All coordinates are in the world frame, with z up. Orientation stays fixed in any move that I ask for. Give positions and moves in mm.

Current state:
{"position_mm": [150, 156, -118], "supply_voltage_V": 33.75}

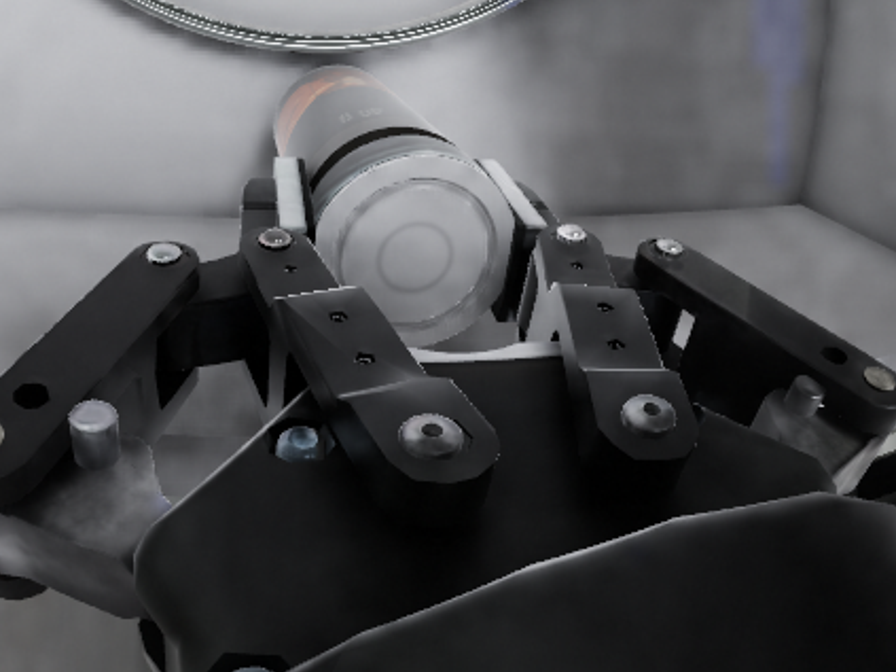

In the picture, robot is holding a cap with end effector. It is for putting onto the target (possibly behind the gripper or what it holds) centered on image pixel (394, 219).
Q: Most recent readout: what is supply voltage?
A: 33.75 V
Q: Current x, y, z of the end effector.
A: [150, 156, -118]
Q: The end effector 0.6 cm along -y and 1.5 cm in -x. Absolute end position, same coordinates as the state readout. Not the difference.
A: [135, 150, -118]
